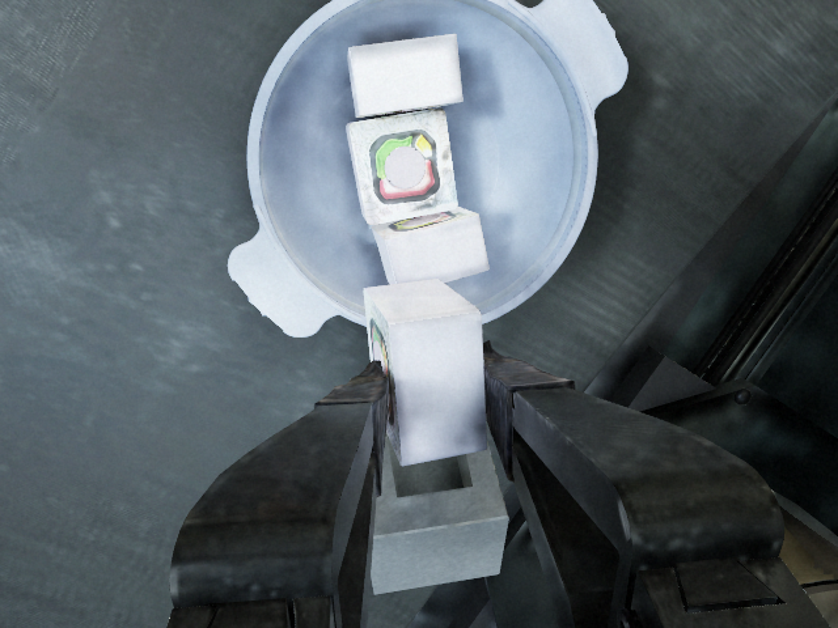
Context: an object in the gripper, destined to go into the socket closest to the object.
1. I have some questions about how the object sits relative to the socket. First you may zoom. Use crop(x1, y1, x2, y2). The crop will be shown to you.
crop(250, 178, 700, 628)
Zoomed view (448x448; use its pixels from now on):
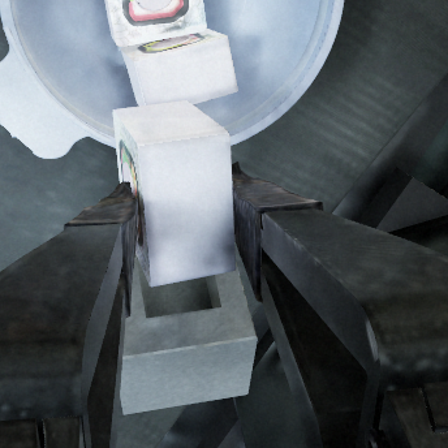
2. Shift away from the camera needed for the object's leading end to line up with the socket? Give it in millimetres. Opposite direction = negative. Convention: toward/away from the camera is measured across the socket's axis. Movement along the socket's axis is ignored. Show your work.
Leading end at (174, 247), socket at (173, 258)
Gap along the axis ≈ 32.6 mm
Pushed straight in, it lands at (176, 308)
Its miss has a component of 50.3 px toward the camera
Scale that way ≈ 2.66 px/mm
Offset = 50.3 / 2.66 = 18.9 mm
Answer: 18.9
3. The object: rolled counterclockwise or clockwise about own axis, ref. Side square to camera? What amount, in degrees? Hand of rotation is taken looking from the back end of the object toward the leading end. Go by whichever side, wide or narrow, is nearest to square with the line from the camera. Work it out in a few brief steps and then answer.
Across its leading end, its midline runs from (136, 254) to (212, 240)
Square to the camera, that would run from (135, 250) to (213, 244)
So it's rolled about 13° counterclockwise
Answer: Counterclockwise, 13°
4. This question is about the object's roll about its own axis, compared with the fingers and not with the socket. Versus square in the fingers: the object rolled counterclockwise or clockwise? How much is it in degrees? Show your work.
Across its leading end, its midline runs from (136, 254) to (212, 240)
Square in the fingers, that would run from (135, 251) to (213, 244)
So it's rolled about 11° counterclockwise
Answer: Counterclockwise, 11°
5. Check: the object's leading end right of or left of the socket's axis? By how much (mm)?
Right, 0.4 mm
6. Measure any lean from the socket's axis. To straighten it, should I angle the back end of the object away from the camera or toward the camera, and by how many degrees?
Toward the camera, 27 degrees
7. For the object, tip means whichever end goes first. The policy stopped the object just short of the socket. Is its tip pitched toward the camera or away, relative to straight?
Its tip is pitched toward the camera.
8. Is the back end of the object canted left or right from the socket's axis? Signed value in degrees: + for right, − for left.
-3
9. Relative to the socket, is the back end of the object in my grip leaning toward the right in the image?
No
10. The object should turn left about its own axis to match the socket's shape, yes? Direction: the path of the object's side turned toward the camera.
Yes
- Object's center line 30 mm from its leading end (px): (166, 144)
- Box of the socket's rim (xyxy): [131, 207, 222, 318]
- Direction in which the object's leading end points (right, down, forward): [0.07, 0.96, 0.28]
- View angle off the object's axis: 63°
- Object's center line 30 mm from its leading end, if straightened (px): (173, 174)
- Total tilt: 27°
